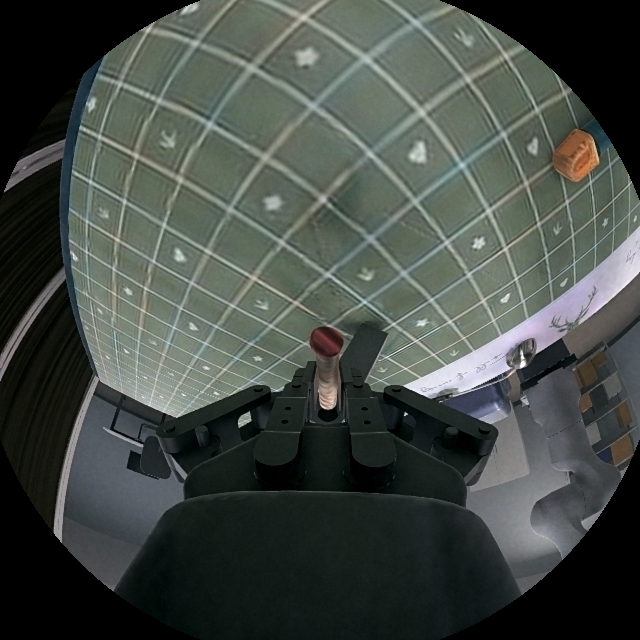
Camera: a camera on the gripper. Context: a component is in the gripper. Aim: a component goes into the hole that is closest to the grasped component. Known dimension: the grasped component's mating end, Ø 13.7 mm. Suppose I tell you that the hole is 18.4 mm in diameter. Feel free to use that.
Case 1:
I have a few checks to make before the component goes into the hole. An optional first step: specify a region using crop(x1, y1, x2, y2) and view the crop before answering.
crop(300, 370, 400, 470)
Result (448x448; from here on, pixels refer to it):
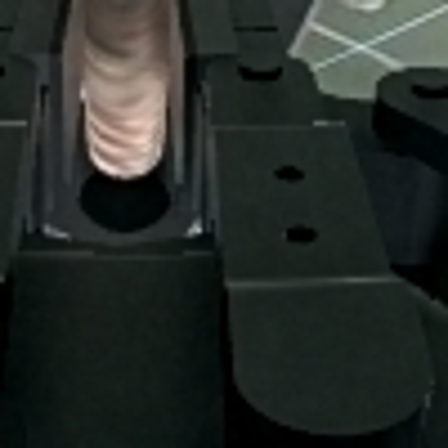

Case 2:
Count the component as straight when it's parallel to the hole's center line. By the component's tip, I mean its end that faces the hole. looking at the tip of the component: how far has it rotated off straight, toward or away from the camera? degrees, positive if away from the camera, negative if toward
-3°

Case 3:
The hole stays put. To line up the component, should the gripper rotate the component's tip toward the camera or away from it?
Rotate the tip 3° away from the camera.

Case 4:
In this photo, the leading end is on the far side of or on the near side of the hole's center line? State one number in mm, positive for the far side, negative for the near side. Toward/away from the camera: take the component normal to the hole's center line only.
5

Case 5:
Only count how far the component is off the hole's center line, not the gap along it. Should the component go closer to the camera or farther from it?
Closer

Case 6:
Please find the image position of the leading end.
(125, 145)

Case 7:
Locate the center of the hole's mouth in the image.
(125, 187)

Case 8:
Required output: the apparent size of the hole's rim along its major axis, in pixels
99

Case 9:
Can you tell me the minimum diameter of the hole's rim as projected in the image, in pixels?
90

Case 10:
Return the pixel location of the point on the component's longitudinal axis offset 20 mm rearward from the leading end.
(125, 96)

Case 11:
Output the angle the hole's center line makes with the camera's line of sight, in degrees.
19

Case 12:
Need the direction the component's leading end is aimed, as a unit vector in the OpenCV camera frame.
[0.03, 0.70, 0.71]

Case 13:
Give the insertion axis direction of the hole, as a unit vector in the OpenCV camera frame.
[0.01, 0.67, 0.75]

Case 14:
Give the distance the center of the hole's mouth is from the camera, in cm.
20.2 cm

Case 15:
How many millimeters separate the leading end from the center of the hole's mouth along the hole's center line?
Can't tell exactly from this far: probably 0 to 14 mm. A closer look would help.

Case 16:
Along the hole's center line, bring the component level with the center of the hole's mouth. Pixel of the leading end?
(124, 161)
